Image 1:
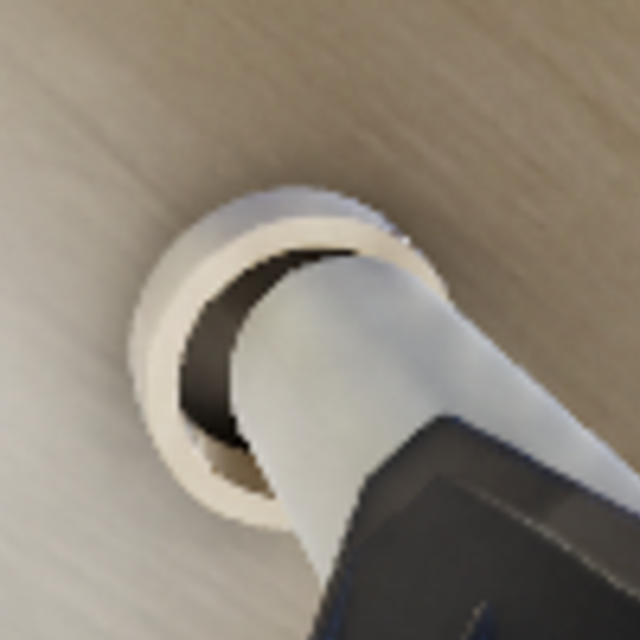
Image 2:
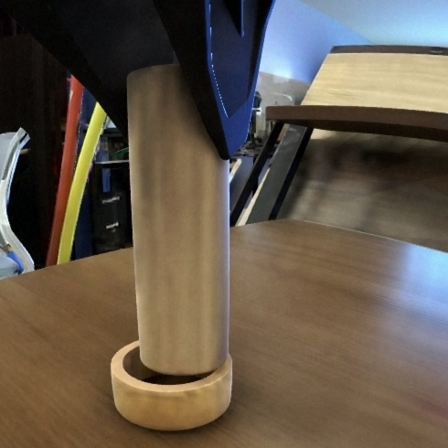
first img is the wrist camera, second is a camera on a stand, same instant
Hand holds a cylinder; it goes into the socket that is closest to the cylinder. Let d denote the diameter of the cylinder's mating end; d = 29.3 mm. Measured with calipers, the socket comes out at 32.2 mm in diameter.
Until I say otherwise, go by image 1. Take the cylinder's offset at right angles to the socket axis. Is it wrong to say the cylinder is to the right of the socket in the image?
No

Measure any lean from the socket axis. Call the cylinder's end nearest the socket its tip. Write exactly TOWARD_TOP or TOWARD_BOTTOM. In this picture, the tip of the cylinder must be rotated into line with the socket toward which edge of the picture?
TOWARD_TOP

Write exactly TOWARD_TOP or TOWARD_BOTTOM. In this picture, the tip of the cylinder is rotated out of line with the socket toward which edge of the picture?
TOWARD_BOTTOM

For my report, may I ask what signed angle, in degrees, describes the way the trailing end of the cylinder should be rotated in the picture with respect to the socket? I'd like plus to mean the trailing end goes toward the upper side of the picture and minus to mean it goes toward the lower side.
-2°
